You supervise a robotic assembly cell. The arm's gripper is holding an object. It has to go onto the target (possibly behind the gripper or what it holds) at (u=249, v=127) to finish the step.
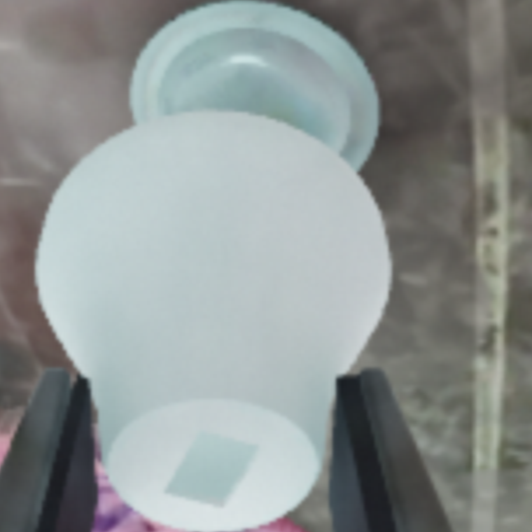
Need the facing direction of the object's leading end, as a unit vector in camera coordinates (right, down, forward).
[-0.01, -0.57, 0.82]
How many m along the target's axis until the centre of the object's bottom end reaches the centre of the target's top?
0.037 m
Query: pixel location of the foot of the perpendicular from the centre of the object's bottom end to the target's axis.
(217, 253)
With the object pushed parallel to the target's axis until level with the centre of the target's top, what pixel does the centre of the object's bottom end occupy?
(245, 130)
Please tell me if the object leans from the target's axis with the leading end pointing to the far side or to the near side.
Far side
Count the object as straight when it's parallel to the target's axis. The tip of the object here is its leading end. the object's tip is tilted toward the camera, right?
no
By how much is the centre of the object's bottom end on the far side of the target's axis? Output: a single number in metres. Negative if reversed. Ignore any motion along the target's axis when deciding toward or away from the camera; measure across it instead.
0.001
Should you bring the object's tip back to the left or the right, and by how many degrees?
The right, 8.4°
